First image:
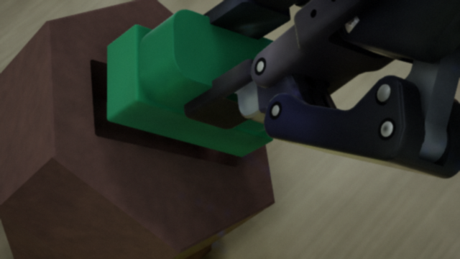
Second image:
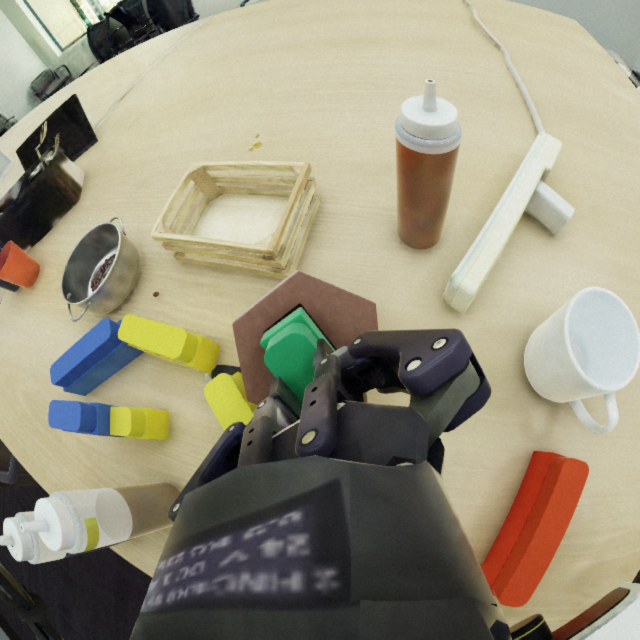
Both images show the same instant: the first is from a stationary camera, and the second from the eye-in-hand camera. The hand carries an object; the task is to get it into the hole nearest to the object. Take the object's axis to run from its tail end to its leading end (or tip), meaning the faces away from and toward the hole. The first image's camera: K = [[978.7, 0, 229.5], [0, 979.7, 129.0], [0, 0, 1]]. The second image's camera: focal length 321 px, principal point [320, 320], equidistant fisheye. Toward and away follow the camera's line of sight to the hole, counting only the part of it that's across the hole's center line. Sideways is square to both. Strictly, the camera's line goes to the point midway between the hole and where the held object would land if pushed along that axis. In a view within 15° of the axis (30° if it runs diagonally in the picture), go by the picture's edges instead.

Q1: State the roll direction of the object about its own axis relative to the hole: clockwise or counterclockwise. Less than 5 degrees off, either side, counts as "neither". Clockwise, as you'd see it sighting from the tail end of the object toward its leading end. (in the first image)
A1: neither

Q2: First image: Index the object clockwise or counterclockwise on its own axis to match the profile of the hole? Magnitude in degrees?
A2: 0.9 degrees counterclockwise

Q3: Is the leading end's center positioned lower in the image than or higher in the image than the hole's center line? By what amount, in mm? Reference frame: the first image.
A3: 0.6 mm higher

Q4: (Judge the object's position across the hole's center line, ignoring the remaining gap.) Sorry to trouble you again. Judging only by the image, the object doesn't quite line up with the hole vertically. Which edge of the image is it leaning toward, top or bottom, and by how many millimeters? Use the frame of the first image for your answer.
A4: Top, 0.6 mm

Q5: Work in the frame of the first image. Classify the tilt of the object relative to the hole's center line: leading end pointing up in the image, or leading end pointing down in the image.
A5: Up
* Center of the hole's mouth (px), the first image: [165, 114]
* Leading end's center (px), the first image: [177, 102]
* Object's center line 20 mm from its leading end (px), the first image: [209, 82]
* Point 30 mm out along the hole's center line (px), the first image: [210, 76]
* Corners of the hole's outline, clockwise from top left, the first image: [90, 58], [227, 96], [237, 167], [95, 135]
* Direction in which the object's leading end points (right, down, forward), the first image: [-0.62, 0.35, 0.70]
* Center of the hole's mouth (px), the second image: [310, 354]
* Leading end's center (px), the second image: [310, 357]
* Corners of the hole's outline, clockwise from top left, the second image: [261, 332], [300, 302], [356, 373], [319, 401]
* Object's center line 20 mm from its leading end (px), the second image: [311, 369]
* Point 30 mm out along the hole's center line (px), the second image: [313, 367]
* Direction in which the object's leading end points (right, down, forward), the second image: [-0.04, -0.26, 0.97]
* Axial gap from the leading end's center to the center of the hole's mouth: 9.1 mm
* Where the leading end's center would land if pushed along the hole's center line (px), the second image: [309, 353]
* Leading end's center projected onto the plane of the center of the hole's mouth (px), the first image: [164, 113]
